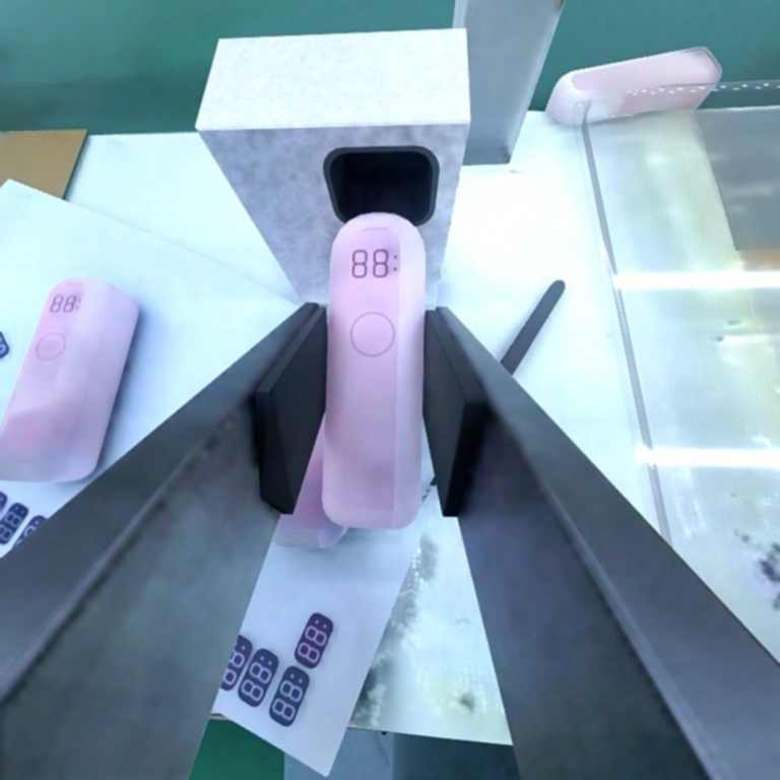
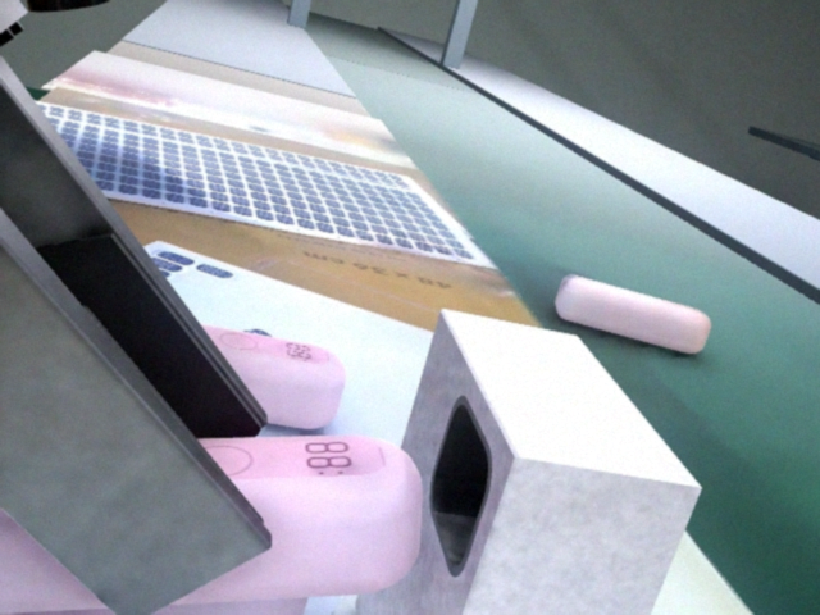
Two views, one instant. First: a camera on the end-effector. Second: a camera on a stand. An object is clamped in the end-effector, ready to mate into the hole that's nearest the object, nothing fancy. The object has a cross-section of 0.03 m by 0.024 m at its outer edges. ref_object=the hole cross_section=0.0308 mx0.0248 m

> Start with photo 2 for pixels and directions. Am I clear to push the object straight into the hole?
Not yet. Tilt the object's back end 11° toward the top of the picture and 6° nearer to the camera, pivoting on its leading end. Roll it 2° clockwise, as seen from its back end. Move the object 6 mm toward the top of the picture and 4 mm nearer to the camera. Then slide it straight in.
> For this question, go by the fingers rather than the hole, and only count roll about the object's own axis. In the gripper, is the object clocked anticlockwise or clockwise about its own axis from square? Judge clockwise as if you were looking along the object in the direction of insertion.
anticlockwise
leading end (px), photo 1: [381, 226]
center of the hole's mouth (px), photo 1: [382, 192]
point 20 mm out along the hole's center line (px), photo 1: [379, 245]
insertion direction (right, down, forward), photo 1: [0.03, -0.97, 0.26]
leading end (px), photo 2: [419, 508]
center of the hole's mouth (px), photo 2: [458, 482]
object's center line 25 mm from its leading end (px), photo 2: [294, 513]
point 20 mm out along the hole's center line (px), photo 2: [360, 466]
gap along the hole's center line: 6 mm
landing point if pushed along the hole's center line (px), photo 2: [447, 512]
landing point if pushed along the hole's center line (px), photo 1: [381, 212]
